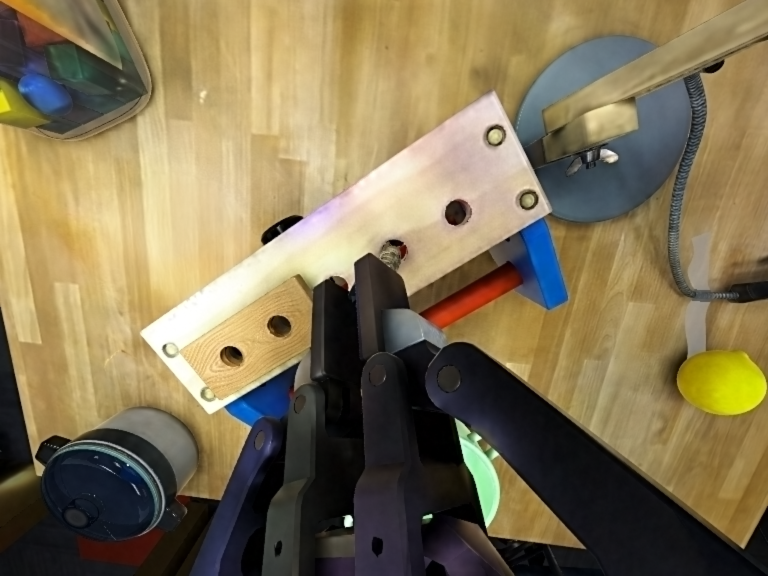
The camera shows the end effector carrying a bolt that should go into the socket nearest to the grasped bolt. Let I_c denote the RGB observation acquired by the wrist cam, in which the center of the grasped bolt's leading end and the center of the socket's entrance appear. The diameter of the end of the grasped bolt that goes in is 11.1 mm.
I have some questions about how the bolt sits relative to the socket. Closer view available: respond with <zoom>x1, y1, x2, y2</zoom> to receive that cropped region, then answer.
<zoom>340, 200, 440, 300</zoom>
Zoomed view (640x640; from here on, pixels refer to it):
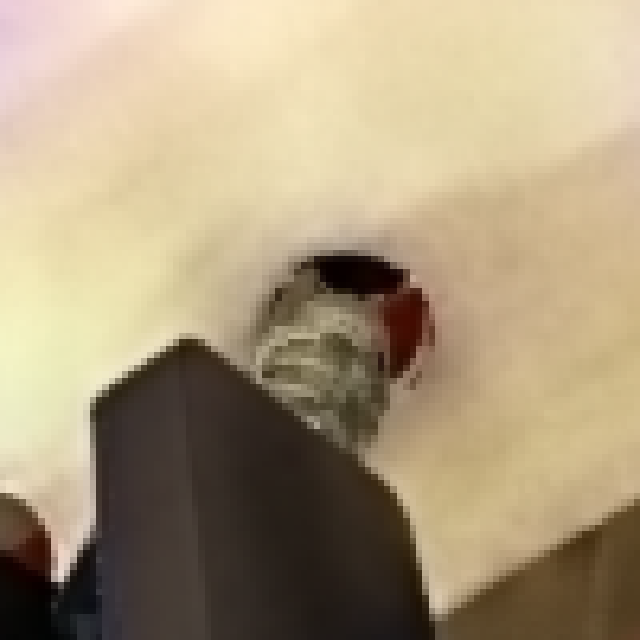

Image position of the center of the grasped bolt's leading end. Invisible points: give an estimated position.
(342, 334)

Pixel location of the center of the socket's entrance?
(349, 333)

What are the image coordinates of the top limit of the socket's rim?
(349, 252)

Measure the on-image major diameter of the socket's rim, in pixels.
161 px

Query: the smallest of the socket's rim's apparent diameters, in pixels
157 px

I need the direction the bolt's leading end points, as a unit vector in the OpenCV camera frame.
[0.21, -0.49, 0.85]

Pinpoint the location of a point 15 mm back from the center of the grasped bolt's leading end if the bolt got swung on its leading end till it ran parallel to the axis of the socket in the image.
(341, 353)

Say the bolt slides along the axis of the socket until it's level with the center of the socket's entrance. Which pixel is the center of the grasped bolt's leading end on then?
(342, 330)

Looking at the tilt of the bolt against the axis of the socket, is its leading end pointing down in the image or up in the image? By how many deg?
up, 17°

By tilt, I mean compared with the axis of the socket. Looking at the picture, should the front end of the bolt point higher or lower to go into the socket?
lower

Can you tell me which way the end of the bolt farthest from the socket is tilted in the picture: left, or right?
Left

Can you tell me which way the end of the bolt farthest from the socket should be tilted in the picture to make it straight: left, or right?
Right
